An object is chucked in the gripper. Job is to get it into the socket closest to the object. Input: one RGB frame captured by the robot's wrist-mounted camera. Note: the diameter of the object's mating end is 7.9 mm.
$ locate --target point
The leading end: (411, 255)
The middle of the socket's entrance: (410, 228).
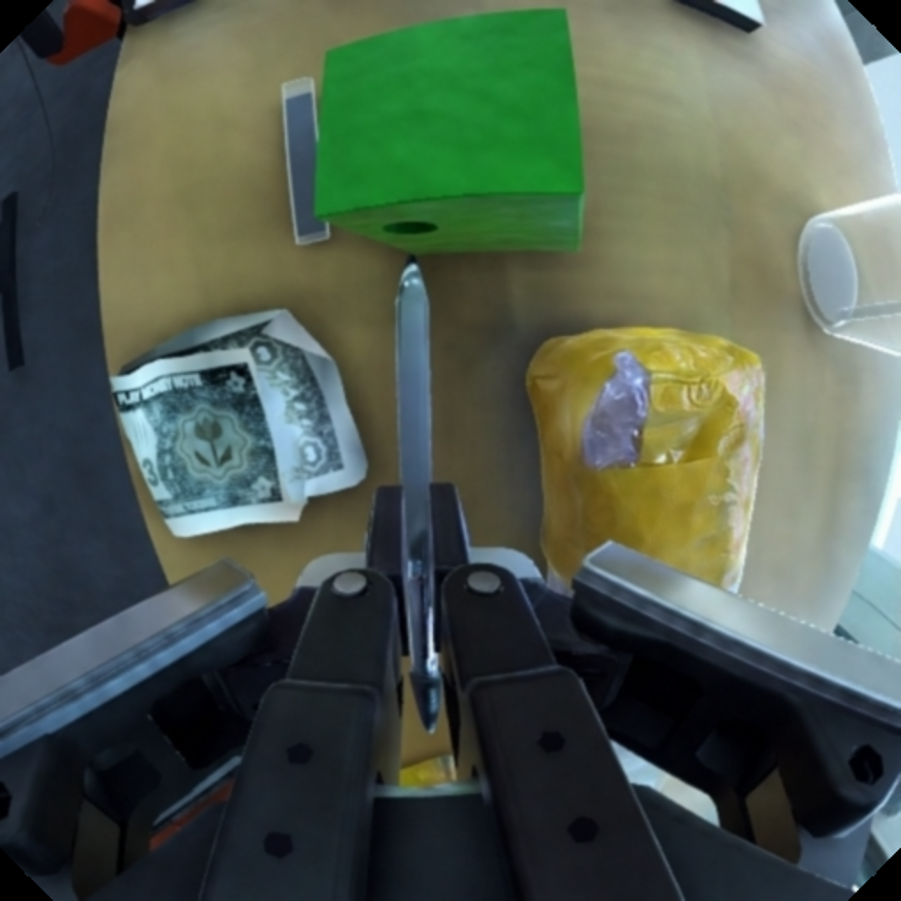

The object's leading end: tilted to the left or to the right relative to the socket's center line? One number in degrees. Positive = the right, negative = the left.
-0.4
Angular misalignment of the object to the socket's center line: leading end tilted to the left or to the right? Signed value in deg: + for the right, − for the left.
-0.4
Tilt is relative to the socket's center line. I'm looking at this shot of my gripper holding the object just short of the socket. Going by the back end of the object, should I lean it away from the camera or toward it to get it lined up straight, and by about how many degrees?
Away from the camera, 6.4°
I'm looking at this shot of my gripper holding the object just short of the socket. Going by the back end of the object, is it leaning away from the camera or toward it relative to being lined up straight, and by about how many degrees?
Toward the camera, 6.4°
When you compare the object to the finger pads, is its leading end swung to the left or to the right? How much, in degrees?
0.8 deg left
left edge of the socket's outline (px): (381, 229)
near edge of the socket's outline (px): (410, 221)
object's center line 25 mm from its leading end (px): (413, 356)
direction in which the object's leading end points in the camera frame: [-0.02, -0.98, -0.19]
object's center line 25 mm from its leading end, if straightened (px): (412, 356)
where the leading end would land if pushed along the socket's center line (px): (411, 226)
